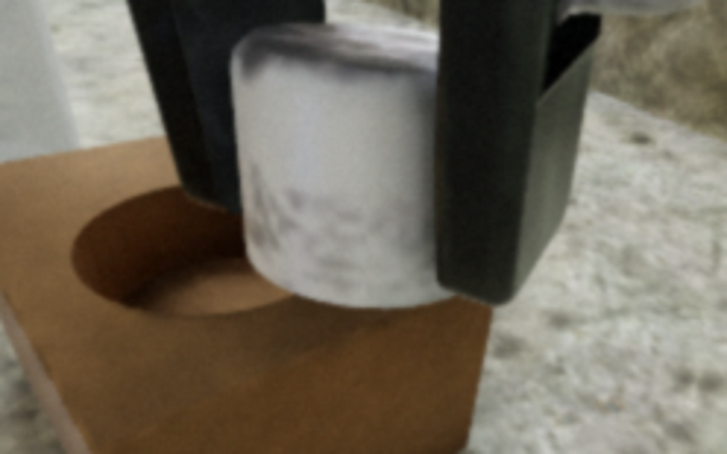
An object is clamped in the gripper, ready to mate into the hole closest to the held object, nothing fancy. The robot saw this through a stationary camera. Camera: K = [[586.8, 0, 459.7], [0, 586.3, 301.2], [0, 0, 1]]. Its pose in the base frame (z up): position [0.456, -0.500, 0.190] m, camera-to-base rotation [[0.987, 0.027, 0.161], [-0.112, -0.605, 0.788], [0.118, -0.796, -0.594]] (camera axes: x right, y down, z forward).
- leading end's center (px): (373, 242)
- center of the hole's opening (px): (217, 237)
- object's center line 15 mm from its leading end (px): (378, 115)
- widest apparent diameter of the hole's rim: 273 px
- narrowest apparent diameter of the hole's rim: 132 px
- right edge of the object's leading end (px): (486, 241)
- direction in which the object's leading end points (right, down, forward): [-0.11, 0.84, 0.52]
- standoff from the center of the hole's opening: 3.6 mm
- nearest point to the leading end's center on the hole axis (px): (213, 211)
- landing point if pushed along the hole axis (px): (372, 267)
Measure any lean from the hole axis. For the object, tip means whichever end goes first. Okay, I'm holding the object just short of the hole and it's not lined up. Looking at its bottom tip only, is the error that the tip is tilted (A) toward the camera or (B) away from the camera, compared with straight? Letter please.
A
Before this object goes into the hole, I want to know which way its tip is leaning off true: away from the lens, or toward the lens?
Toward the lens
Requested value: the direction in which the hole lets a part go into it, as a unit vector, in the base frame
[0.00, 0.00, -1.00]
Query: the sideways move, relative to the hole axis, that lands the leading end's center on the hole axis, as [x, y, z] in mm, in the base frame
[-19.3, 5.7, 0.0]
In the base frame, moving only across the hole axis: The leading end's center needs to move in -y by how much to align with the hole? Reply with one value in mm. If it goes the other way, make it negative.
-5.7
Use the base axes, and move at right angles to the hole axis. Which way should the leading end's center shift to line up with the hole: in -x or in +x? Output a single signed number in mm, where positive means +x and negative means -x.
-19.3
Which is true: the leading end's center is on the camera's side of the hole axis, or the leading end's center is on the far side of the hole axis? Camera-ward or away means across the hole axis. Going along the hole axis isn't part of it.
camera's side
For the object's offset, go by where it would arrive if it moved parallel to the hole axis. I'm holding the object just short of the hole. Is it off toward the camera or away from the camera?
It's off toward the camera.
